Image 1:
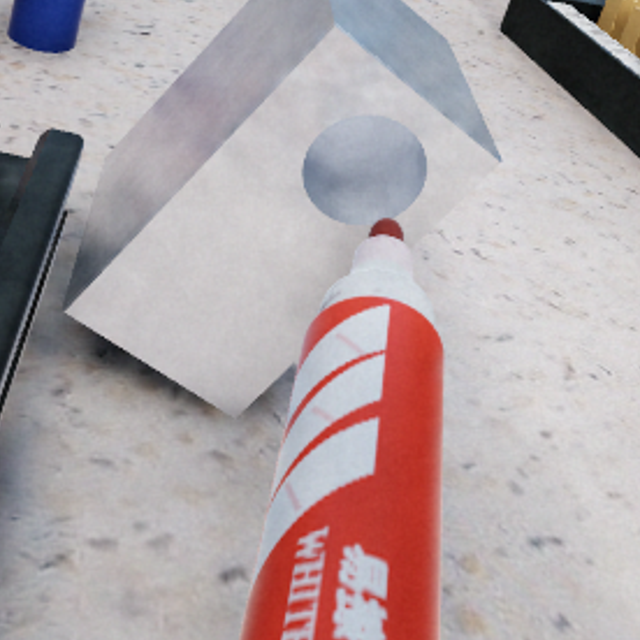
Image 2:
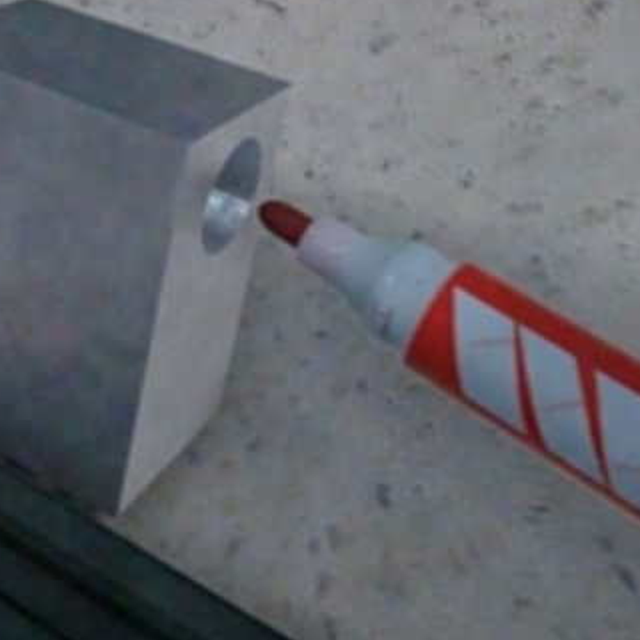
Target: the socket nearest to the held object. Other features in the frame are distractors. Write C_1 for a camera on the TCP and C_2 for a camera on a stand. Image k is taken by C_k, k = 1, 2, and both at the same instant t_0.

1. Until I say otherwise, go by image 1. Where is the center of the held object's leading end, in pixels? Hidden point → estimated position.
(387, 224)
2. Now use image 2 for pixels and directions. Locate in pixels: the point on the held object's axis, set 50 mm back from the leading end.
(631, 435)
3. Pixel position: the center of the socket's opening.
(232, 196)
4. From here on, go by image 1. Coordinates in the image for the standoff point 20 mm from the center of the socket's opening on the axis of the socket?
(382, 258)
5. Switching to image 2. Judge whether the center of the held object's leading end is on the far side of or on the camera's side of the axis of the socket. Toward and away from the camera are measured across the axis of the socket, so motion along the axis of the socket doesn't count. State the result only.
far side
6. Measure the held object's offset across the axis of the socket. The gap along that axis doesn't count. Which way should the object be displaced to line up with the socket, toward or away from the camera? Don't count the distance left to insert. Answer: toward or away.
toward
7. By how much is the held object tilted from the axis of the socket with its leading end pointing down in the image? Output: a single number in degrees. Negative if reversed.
-9
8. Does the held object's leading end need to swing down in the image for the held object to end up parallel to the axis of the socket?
yes
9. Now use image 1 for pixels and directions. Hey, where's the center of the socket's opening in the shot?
(365, 171)
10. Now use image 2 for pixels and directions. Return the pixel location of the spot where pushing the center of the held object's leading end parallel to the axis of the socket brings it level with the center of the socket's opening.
(250, 202)
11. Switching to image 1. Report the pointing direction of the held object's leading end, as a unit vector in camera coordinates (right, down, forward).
[0.07, -0.38, 0.92]
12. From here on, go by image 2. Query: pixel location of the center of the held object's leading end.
(259, 206)
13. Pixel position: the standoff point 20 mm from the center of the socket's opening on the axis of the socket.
(381, 256)
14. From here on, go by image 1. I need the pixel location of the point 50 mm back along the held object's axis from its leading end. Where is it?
(352, 531)
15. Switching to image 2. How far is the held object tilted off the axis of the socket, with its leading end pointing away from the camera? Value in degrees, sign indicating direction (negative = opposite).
+4
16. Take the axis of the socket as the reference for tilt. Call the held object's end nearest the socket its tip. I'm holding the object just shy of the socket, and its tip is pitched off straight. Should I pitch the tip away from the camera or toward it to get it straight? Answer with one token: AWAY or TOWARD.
TOWARD
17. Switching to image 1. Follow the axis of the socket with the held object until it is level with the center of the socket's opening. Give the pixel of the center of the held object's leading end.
(386, 218)
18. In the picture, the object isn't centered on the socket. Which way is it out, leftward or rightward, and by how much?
Rightward, 1.5 mm
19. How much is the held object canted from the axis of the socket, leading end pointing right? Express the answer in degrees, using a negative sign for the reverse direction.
+10
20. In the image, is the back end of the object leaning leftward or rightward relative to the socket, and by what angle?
Leftward, 10°
